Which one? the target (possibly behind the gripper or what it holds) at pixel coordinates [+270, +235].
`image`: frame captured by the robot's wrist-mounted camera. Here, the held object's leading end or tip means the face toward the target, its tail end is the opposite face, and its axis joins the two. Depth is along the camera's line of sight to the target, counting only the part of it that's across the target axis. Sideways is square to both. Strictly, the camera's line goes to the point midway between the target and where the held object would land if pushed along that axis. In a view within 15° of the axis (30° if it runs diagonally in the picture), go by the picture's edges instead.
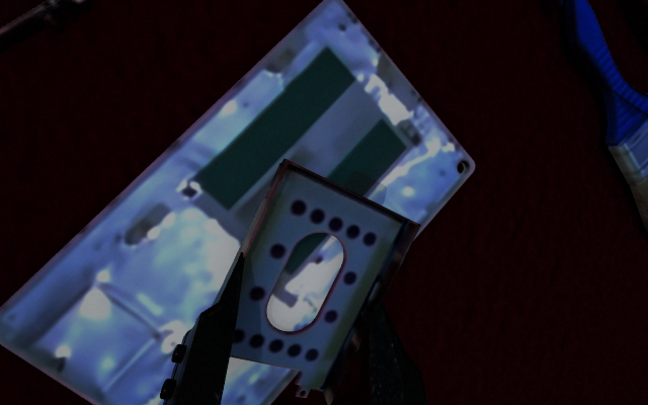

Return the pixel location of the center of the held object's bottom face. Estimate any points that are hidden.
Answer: (301, 292)

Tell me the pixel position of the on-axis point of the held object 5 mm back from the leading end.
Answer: (304, 297)

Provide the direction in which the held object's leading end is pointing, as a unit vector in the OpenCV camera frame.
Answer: [-0.31, -0.21, 0.93]

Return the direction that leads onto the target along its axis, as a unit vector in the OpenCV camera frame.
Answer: [-0.25, -0.07, 0.97]

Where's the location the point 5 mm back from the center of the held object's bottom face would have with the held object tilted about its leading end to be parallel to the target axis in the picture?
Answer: (303, 296)

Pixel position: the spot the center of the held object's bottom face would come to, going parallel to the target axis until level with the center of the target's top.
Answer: (298, 285)

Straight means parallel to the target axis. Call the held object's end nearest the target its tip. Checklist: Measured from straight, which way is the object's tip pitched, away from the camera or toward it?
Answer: The tip is pitched 9° toward the camera.

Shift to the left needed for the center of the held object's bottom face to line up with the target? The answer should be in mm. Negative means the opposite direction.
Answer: 0.4

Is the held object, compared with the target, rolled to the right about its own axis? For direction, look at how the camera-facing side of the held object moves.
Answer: no

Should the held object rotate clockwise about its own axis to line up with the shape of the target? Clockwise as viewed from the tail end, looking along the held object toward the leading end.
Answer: yes

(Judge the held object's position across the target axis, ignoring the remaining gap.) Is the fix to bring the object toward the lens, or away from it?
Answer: Toward the lens, 29.8 mm.
